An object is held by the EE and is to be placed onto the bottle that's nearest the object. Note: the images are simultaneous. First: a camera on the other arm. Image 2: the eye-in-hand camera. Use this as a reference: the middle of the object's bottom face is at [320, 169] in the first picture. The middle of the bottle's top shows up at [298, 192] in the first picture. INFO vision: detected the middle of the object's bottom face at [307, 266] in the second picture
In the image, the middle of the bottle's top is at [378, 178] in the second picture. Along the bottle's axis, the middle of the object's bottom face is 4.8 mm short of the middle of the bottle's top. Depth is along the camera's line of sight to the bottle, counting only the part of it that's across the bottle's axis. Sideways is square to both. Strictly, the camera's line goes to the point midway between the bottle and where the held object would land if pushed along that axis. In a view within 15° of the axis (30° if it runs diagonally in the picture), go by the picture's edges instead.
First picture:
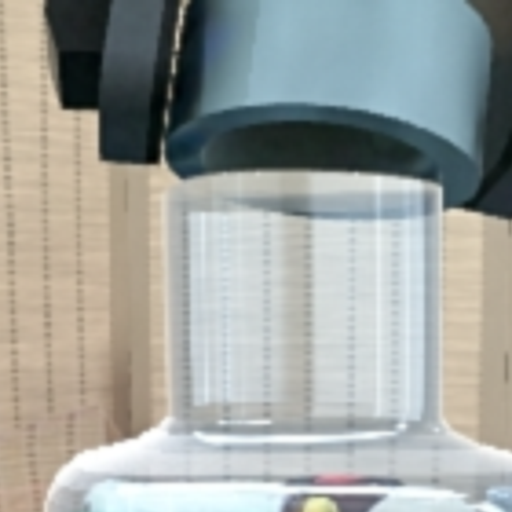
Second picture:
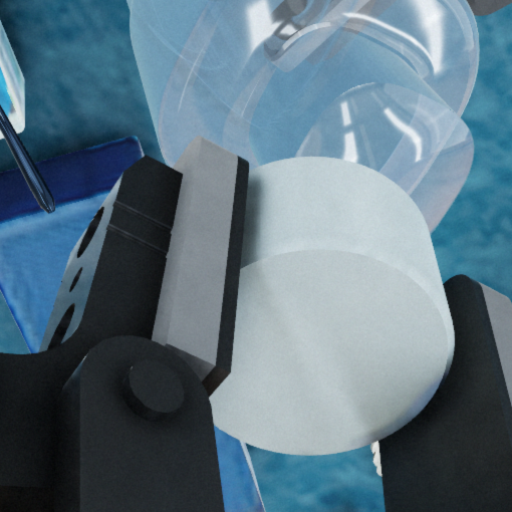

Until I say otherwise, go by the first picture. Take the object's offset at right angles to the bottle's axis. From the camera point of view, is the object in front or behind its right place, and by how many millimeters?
Behind, 14.6 mm

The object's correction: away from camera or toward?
Toward the camera.

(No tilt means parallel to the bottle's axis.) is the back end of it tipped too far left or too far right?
right

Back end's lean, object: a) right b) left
a

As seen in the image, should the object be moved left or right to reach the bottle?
Left

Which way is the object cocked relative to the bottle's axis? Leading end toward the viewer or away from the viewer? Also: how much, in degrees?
12 deg toward

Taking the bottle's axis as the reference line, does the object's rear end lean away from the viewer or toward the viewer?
Away
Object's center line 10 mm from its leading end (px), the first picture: [330, 89]
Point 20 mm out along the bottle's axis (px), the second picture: [433, 253]
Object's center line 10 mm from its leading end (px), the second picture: [310, 314]
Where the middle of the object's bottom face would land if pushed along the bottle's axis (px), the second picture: [298, 247]
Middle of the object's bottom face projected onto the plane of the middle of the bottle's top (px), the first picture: [320, 211]
